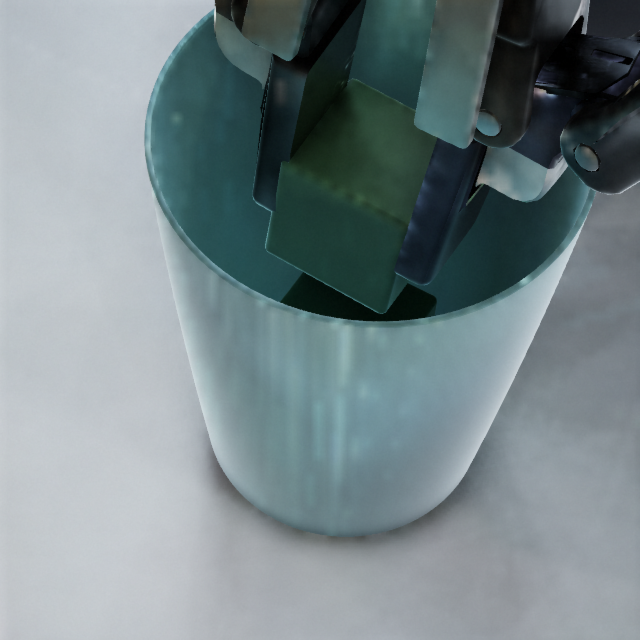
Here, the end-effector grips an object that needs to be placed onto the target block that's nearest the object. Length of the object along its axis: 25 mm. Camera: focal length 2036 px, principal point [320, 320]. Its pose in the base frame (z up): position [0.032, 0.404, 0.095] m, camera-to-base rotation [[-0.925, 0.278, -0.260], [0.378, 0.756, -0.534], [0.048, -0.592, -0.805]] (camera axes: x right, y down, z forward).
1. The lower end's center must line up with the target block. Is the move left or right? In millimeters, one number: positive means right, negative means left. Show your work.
Lower end at [356, 240], target block at [349, 312]
Gap along the axis ≈ 17.4 mm
Pushed straight on, it lands at [350, 297]
Its miss has a component of 0.2 px right
Scale that way ≈ 5.28 px/mm
Offset = 0.2 / 5.28 = 0.0 mm
So: 0.0
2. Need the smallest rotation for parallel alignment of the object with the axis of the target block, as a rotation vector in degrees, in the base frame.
[1, 5, 0]
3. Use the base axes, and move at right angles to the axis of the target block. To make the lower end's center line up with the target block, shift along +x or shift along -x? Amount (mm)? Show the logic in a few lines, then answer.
Move right ≈ 0.0 mm, along [-0.89, 0.46, 0.00]
Move farther from the camera ≈ -3.4 mm, along [-0.46, -0.89, 0.00]
x: 0.0 × -0.89 + -3.4 × -0.46 = 1.6 mm
So: +x, 1.6 mm
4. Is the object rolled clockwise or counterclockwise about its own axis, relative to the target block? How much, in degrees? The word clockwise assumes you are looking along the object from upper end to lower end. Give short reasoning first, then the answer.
Across its lower end, its midline runs from [297, 208] to [416, 273]
Matched to the target block, that would run from [297, 208] to [416, 273]
So it's rolled about 0°
So: 0°
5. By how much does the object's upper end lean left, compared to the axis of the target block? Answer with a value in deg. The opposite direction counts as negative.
-5
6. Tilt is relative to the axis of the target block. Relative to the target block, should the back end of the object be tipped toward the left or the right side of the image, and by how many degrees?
Toward the left side, 5 degrees
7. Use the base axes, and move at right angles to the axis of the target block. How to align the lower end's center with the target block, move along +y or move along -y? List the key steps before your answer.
Move right ≈ 0.0 mm, along [-0.89, 0.46, 0.00]
Move farther from the camera ≈ -3.4 mm, along [-0.46, -0.89, 0.00]
y: 0.0 × 0.46 + -3.4 × -0.89 = 3.0 mm
So: +y
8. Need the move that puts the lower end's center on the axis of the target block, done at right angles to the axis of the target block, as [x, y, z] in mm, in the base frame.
[1.6, 3.0, 0.0]
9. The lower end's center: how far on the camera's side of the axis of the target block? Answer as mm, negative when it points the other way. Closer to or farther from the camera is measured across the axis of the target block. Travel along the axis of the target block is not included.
-3.4
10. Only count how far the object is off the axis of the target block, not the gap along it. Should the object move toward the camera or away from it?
toward
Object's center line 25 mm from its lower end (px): [378, 150]
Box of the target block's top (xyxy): [256, 239, 440, 389]
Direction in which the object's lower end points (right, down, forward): [-0.14, 0.59, 0.79]
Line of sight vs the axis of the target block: 37°
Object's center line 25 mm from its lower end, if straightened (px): [365, 150]
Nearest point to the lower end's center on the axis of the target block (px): [354, 255]
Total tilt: 5°
